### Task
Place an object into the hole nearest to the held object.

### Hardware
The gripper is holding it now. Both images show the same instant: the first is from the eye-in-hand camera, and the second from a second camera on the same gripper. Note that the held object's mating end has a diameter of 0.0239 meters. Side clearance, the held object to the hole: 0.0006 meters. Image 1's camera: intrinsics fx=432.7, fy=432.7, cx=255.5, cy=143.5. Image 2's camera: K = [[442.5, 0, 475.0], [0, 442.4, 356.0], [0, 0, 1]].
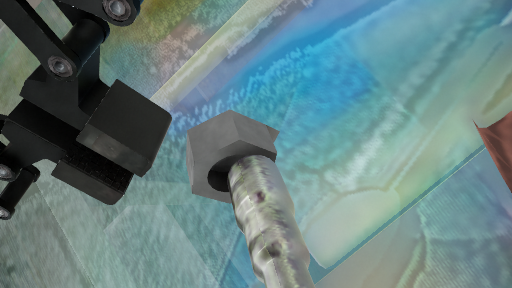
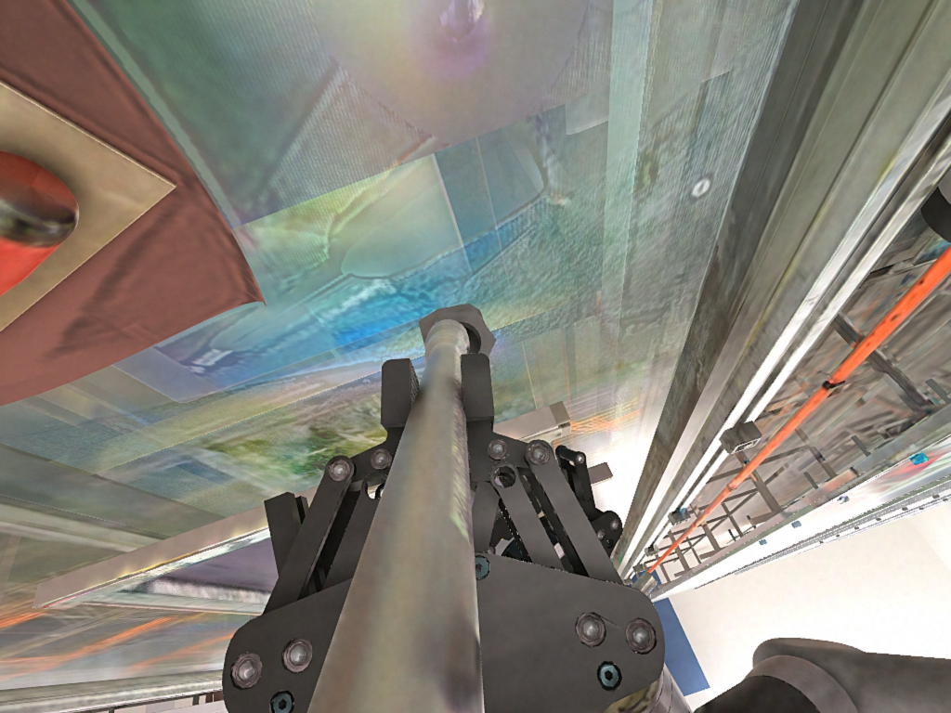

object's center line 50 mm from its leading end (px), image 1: (277, 251)
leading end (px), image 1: (253, 177)
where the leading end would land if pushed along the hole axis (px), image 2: (448, 340)
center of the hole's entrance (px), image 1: (234, 174)
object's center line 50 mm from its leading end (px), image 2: (446, 354)
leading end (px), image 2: (448, 339)
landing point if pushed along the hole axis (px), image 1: (250, 168)
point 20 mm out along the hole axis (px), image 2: (461, 336)
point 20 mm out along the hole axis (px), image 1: (245, 208)
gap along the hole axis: 6 mm
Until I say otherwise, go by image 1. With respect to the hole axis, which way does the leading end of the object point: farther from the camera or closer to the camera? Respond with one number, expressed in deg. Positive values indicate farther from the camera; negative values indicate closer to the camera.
+18
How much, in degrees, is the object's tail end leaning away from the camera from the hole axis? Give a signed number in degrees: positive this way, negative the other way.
-18
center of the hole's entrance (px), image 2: (460, 342)
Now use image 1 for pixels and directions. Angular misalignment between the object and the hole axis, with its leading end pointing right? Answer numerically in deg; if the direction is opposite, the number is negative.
+1
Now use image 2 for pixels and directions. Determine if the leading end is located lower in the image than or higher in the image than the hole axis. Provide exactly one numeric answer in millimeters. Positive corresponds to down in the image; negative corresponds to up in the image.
-1
